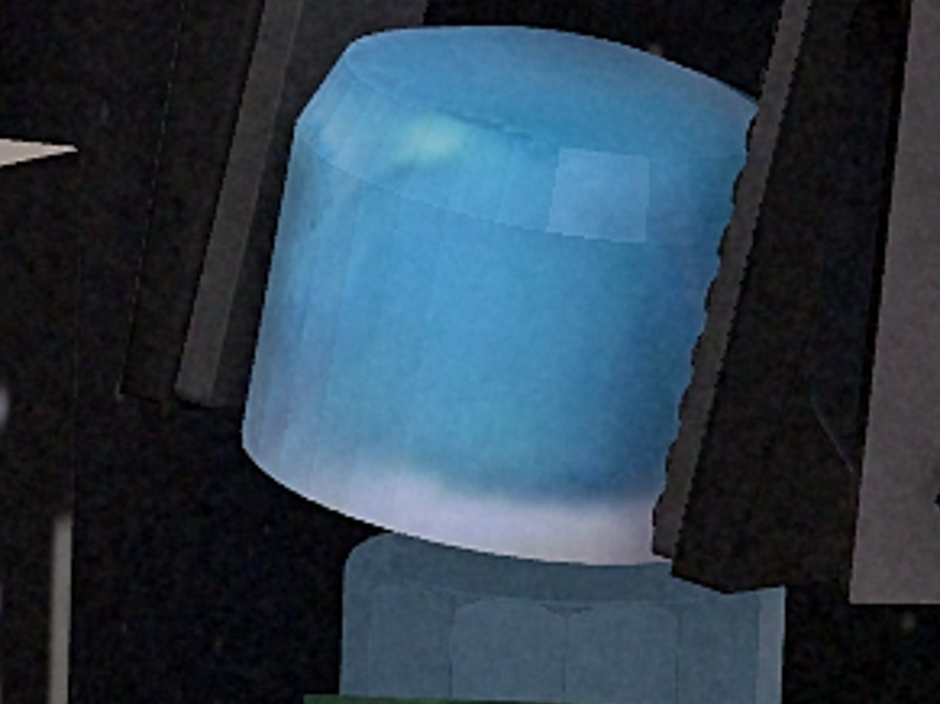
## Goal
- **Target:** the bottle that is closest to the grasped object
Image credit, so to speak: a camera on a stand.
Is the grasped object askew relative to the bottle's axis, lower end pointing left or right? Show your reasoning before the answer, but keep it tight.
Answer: Lower end at (495, 474)
30 mm back along its center line: (563, 93)
If it were straight, that would be at (510, 79)
The difference has a component of 53.4 px right
At about 13.48 px/mm, that's 53.4 / 13.48 = 4.0 mm
Its top leans asin(4.0 / 30) = 8° that way, so its lower end points left
So: Left
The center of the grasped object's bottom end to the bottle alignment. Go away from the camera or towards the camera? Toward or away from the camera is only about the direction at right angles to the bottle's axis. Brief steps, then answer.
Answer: Lower end at (495, 474), bottle at (566, 561)
Gap along the axis ≈ 5.8 mm
Pushed straight on, it lands at (492, 550)
Its miss has a component of 7.6 px away from the camera
Scale that way ≈ 2.57 px/mm
Offset = 7.6 / 2.57 = 3.0 mm
So: Towards
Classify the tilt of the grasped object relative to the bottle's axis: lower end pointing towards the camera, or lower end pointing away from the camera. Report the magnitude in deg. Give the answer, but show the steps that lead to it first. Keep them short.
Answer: If it were straight, the grasped object would be seen about 80° from end-on
It's seen about 73° from end-on
Its top leans 80 - 73 = 7° towards the camera, so its lower end points away from the camera
So: 7° away
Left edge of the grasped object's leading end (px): (241, 432)
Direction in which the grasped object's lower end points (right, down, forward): [-0.16, 0.94, 0.29]
